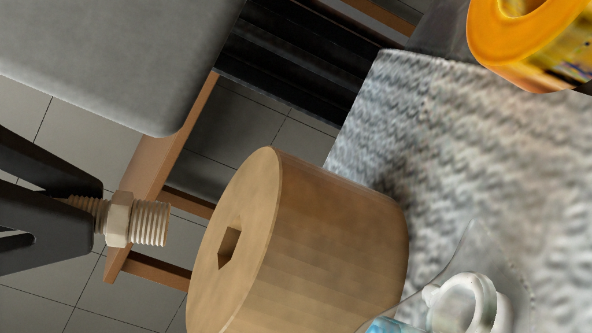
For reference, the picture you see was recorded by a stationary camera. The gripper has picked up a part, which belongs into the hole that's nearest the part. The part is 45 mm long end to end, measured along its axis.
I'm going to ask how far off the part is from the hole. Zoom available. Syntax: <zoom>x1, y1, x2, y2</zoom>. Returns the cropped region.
<zoom>30, 80, 270, 320</zoom>
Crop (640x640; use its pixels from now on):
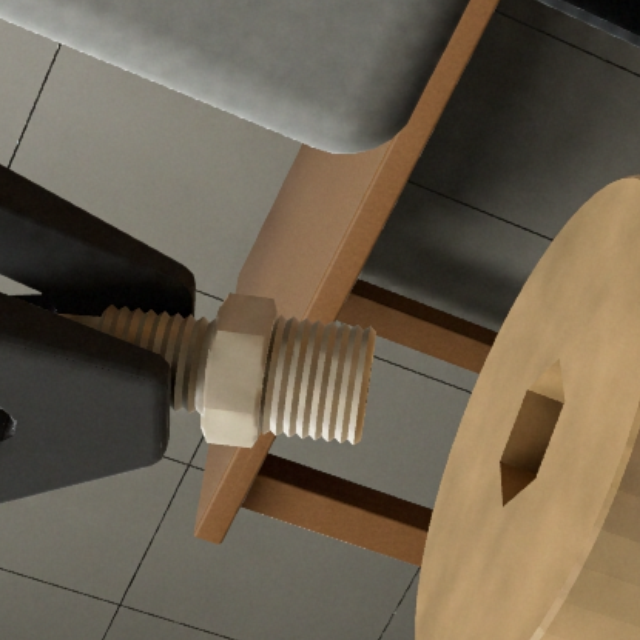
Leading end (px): [368, 386]
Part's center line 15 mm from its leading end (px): [231, 369]
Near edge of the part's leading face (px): [367, 389]
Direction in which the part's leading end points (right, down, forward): [0.98, 0.14, 0.16]
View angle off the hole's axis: 73.2°

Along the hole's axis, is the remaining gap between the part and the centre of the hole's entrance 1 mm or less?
No
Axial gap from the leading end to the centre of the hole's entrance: 17.8 mm
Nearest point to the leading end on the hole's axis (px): [383, 378]

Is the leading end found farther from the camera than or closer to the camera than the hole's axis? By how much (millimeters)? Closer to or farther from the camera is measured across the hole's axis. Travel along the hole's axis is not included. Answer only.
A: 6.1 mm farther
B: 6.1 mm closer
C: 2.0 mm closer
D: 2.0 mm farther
A

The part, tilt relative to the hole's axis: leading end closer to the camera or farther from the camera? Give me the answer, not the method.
Closer

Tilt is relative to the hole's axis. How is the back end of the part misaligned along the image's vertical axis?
Tilted down

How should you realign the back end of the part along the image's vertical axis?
Tilt it up
